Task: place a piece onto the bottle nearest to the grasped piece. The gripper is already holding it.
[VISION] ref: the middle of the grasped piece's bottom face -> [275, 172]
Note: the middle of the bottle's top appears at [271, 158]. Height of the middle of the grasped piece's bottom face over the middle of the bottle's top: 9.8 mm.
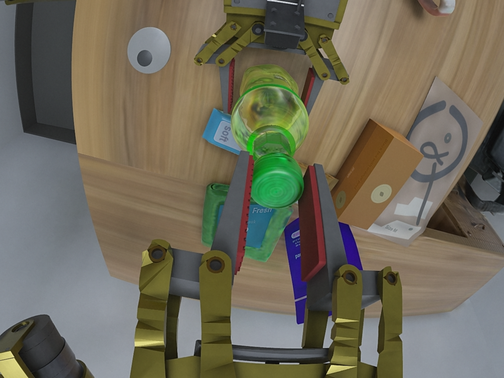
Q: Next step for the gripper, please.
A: Tilt the piece's rear end 5° nearer to the camera, pivoting on its leading end. Move the piece 1.9 mm to the left and 3.7 mm nearer to the camera. Then guide it straight on.
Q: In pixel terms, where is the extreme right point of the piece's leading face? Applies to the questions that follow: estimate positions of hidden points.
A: [299, 170]
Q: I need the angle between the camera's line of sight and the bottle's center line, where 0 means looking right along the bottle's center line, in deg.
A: 30
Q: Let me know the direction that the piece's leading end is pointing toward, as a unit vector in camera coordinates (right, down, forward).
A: [0.05, -0.67, 0.74]
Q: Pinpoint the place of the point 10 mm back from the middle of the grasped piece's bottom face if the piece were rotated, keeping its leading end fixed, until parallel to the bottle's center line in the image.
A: [276, 181]
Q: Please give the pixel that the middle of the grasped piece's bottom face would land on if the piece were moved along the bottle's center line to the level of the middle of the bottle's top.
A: [275, 163]
